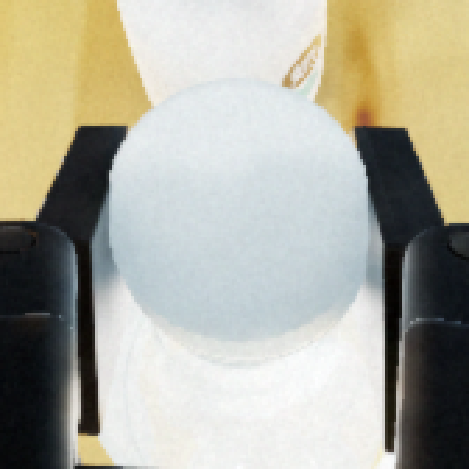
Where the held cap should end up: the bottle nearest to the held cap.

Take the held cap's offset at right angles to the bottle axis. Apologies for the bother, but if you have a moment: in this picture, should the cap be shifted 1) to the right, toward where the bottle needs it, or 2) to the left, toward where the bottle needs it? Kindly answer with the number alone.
2

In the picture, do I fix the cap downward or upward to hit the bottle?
Fix it downward in the picture.
